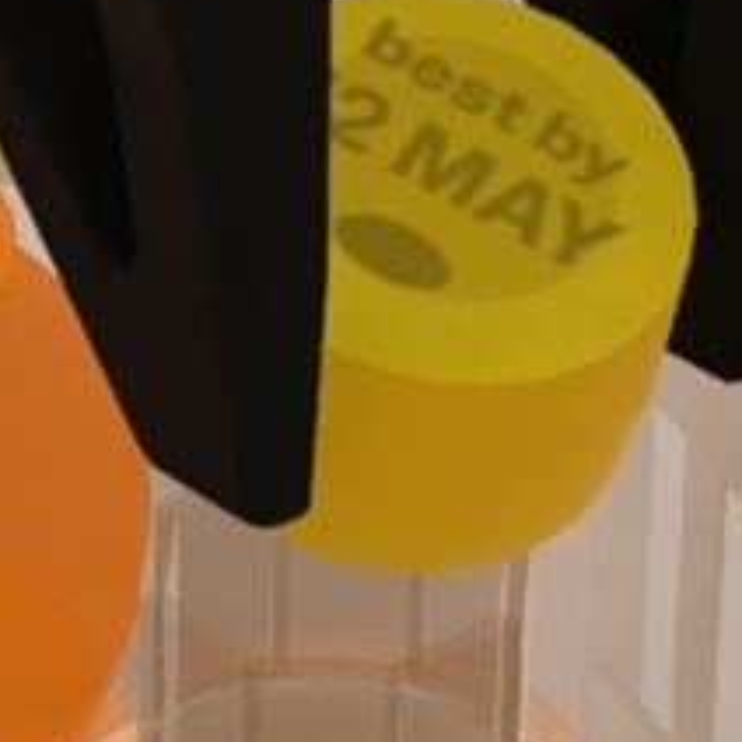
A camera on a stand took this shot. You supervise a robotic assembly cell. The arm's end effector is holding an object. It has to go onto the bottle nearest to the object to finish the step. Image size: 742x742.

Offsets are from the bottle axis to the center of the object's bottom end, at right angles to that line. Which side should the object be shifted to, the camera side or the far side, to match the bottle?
The camera side, 7.2 mm.
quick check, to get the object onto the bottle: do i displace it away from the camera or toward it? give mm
toward the camera, 7.2 mm
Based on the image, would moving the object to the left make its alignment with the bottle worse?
No
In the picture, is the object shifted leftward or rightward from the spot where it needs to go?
It's shifted rightward.
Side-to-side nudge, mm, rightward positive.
-2.9 mm
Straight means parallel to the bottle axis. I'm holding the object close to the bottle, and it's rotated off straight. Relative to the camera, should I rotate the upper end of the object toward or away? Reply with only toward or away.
away
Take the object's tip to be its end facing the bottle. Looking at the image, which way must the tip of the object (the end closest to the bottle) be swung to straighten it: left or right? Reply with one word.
right
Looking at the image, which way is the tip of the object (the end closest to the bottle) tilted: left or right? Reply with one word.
left
